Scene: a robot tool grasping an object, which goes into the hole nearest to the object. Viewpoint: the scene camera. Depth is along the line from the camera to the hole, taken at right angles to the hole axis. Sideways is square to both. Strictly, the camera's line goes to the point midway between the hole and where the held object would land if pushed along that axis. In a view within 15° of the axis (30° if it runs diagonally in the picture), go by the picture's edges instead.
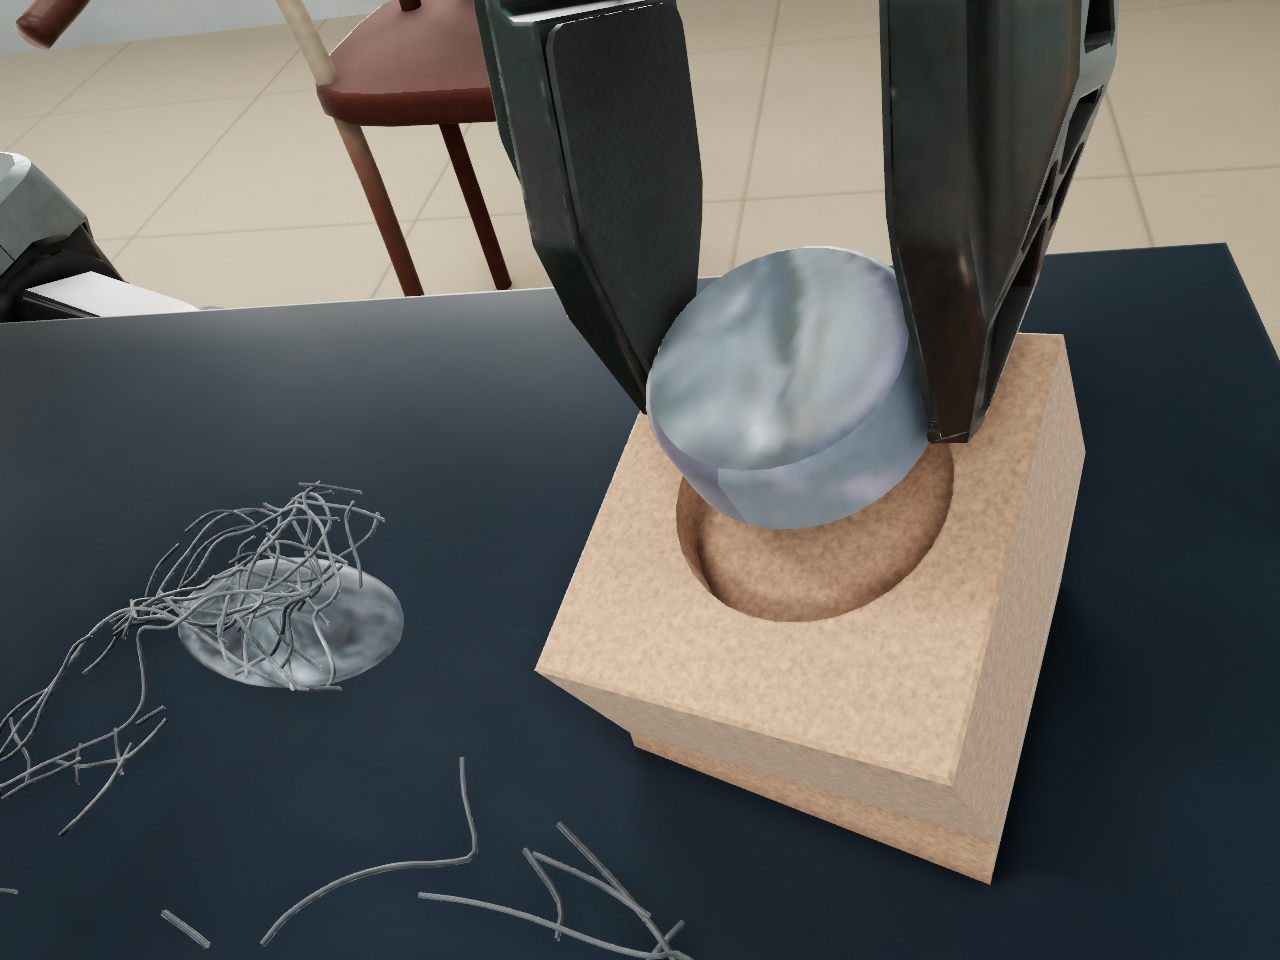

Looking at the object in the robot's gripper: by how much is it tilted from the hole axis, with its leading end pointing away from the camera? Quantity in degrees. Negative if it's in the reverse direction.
-1
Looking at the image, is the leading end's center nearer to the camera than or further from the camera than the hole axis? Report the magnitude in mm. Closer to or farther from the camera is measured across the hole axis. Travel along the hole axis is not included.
3.9 mm further
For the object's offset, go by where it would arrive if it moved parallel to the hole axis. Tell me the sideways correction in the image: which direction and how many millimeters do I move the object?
Left, 5.4 mm
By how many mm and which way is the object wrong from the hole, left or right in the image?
5.4 mm right
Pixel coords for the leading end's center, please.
(806, 410)
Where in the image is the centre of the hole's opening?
(807, 488)
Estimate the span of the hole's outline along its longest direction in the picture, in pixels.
290
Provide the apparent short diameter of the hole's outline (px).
240
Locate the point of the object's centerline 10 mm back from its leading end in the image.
(782, 368)
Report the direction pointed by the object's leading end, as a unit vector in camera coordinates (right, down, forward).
[0.43, 0.49, 0.76]
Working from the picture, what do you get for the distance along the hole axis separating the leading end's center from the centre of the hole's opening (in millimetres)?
10.4
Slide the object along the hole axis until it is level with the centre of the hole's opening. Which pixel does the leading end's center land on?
(828, 449)
